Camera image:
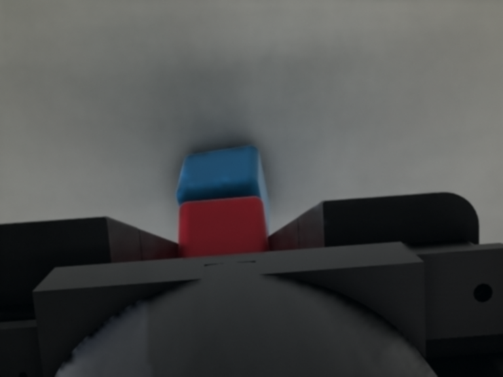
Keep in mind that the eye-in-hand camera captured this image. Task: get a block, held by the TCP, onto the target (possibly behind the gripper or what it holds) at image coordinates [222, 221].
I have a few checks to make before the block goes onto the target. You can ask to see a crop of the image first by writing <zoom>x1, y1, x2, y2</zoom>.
<zoom>150, 120, 320, 290</zoom>
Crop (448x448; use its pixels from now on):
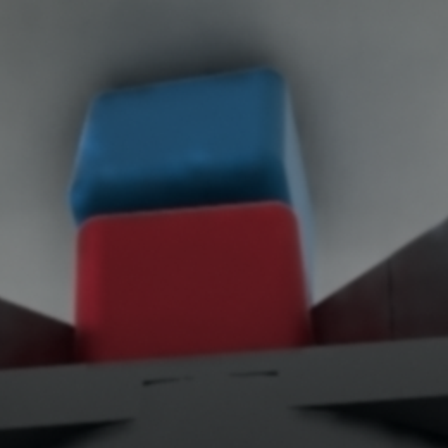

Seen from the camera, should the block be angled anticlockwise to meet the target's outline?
Yes

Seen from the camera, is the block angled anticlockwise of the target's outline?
No

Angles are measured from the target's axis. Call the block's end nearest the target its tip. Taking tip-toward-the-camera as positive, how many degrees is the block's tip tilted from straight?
10 degrees

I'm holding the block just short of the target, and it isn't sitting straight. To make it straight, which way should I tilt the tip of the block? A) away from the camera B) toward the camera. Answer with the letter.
A

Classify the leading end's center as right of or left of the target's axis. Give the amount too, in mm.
0.4 mm right

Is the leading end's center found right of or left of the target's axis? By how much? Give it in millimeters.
0.4 mm right

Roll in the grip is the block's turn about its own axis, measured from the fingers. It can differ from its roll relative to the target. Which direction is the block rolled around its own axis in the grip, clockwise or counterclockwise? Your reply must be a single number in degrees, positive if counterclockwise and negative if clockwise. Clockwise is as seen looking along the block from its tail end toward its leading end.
+1

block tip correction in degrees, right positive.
7

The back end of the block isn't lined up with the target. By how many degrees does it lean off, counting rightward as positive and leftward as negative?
+7°

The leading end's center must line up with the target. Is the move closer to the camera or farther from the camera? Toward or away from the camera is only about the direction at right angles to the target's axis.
farther

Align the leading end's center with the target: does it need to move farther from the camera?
yes

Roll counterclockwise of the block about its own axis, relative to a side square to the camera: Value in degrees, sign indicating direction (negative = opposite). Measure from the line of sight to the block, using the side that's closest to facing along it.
+2
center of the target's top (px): (191, 266)
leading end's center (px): (193, 281)
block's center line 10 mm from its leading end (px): (197, 344)
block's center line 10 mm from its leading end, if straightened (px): (188, 332)
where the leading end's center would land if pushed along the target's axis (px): (196, 255)
